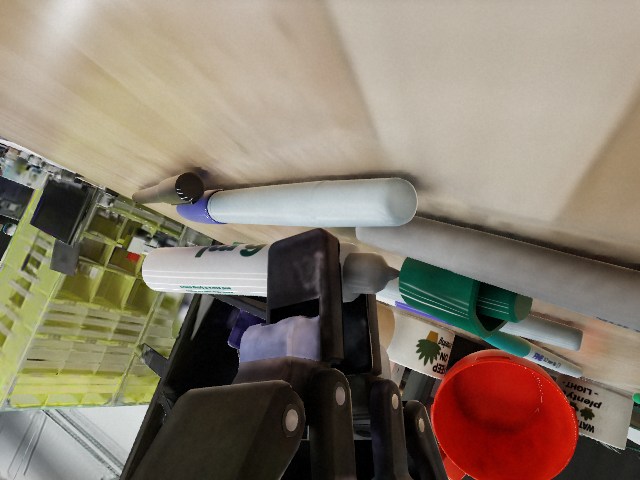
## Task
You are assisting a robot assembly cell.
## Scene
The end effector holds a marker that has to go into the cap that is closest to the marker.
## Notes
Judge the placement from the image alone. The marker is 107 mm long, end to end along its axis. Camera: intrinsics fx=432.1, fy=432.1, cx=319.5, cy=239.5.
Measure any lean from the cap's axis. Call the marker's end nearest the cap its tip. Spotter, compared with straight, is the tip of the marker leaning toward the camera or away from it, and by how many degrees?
Away from the camera, 16°
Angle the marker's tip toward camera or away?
toward
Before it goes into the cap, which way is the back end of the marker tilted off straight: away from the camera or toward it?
The back end is tilted 16° toward the camera.
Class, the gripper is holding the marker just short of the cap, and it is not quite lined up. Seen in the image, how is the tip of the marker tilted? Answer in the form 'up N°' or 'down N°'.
up 11°
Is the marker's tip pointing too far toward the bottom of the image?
No
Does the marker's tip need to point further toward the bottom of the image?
Yes
